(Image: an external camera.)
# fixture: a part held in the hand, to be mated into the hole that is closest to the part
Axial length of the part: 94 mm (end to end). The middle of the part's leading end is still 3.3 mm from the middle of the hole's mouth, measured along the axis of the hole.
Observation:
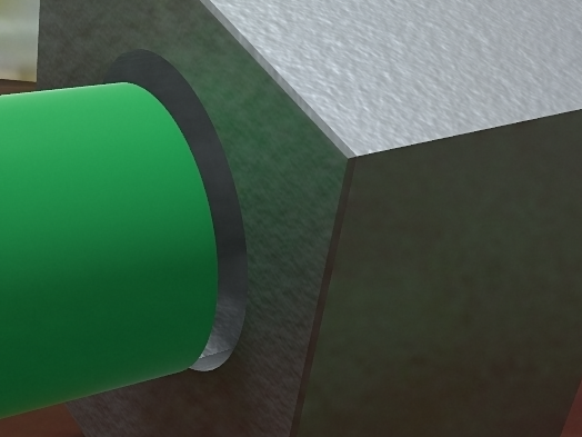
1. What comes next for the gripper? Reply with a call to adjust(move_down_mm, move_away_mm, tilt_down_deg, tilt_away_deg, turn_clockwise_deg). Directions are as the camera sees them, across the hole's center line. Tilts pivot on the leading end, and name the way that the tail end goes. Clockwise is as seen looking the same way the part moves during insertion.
adjust(-1.7, -1.0, 2, 2, 0)
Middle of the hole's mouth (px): (165, 212)
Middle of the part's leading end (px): (143, 229)
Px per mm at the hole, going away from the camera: 2.9
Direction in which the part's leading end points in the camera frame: [0.73, -0.18, 0.66]
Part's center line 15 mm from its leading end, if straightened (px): (39, 253)
